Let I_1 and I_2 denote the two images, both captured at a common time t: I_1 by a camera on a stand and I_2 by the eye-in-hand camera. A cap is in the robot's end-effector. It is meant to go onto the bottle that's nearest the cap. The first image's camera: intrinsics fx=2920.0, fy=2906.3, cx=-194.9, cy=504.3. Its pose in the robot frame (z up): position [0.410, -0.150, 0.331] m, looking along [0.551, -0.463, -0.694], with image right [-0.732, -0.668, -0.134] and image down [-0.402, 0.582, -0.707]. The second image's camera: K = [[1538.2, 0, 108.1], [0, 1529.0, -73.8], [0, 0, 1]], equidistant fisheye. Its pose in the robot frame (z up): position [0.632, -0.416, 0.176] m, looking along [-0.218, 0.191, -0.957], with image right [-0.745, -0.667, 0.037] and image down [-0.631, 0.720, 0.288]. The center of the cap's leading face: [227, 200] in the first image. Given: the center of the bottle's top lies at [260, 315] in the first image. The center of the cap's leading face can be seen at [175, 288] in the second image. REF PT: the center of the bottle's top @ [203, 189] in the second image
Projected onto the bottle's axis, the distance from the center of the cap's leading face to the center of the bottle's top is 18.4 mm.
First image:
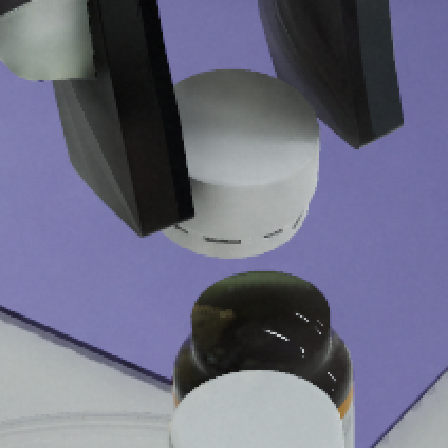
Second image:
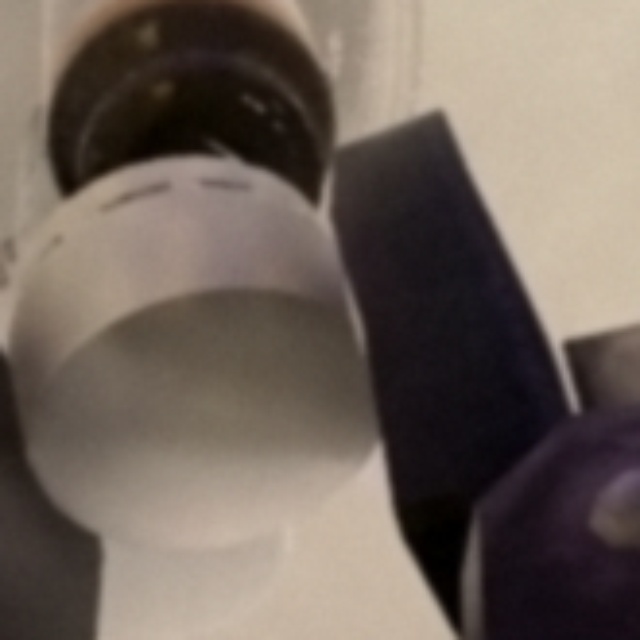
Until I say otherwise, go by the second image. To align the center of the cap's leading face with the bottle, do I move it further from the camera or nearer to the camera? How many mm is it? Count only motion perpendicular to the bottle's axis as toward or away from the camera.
further, 2.7 mm

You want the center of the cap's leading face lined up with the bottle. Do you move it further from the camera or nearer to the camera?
further

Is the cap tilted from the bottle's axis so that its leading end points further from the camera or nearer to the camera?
nearer

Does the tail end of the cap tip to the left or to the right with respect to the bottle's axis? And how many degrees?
right, 4°

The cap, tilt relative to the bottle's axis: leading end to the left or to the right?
left

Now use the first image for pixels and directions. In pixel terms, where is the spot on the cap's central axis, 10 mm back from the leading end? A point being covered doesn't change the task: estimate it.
[232, 145]

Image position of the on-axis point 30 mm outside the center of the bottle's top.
[253, 135]

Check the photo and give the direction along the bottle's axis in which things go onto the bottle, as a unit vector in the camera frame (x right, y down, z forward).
[0.13, 0.71, 0.69]

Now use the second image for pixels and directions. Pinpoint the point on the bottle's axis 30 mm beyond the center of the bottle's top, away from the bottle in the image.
[250, 417]

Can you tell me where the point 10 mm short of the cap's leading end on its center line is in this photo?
[202, 391]

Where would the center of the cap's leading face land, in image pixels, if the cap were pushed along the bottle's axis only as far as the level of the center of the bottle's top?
[156, 165]

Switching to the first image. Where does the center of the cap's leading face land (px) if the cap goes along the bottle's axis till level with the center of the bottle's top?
[231, 307]
